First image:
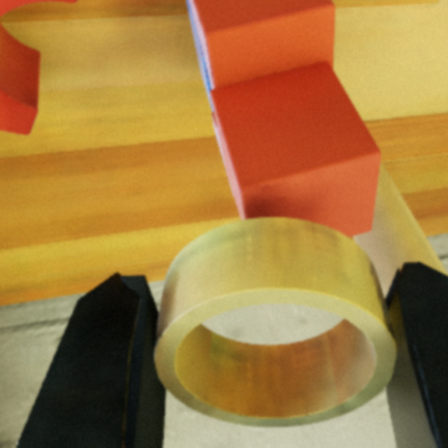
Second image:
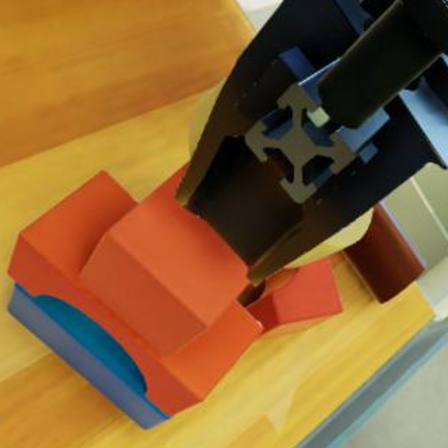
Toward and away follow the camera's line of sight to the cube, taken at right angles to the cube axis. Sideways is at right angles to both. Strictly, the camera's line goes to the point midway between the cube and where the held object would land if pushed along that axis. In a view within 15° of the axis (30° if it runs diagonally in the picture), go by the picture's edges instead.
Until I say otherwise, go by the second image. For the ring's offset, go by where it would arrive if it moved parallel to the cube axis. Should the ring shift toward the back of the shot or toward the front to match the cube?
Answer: Toward the front
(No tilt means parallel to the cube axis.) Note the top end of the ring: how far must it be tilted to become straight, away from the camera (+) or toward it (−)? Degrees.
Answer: -13°
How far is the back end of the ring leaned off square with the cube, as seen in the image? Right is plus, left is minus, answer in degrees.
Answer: 12°
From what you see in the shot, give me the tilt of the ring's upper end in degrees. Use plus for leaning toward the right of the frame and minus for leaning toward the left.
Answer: 12°
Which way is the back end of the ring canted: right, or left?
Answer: It's canted right.
